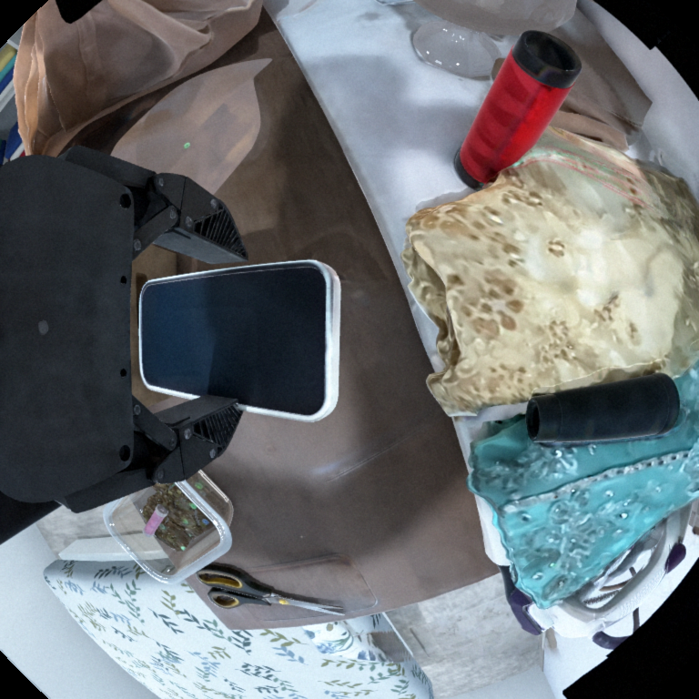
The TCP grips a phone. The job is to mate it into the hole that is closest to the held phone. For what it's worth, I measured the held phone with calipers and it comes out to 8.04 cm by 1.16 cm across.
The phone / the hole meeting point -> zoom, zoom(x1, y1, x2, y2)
zoom(80, 170, 390, 480)
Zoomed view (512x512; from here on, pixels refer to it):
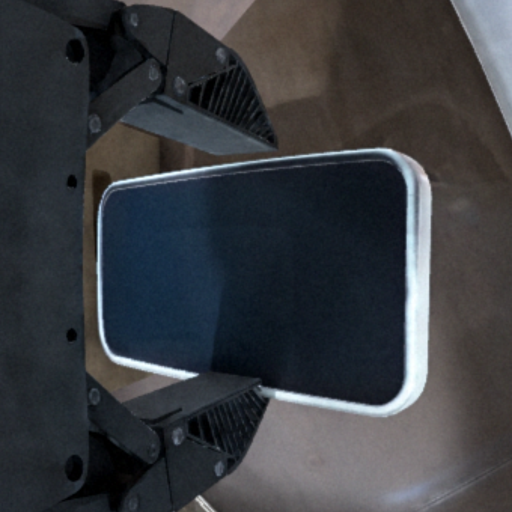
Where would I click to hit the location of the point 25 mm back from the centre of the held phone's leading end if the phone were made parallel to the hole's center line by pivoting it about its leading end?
x=146, y=267
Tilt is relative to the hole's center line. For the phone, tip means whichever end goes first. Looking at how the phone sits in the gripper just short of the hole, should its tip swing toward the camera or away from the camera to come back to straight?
Its tip should swing 18° toward the camera.
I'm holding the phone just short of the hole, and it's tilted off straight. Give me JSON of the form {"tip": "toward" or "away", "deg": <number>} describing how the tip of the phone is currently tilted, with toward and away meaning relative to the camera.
{"tip": "away", "deg": 18}
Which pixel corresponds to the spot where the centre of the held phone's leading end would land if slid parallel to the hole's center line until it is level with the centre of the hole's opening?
x=96, y=273
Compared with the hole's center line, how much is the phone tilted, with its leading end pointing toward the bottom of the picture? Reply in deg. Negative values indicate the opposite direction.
-5
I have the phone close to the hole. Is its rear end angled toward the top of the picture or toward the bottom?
Bottom
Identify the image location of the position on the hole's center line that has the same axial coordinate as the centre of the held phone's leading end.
x=114, y=255
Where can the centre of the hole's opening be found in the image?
x=104, y=256
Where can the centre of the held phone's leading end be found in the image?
x=105, y=272
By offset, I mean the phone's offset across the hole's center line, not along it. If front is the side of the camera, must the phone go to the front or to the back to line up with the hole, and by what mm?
To the back, 8.3 mm.
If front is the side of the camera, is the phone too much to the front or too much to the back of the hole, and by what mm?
Too much to the front, 8.3 mm.
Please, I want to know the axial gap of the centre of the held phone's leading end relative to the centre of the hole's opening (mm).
6.3 mm
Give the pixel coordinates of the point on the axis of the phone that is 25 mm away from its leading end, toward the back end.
x=135, y=273
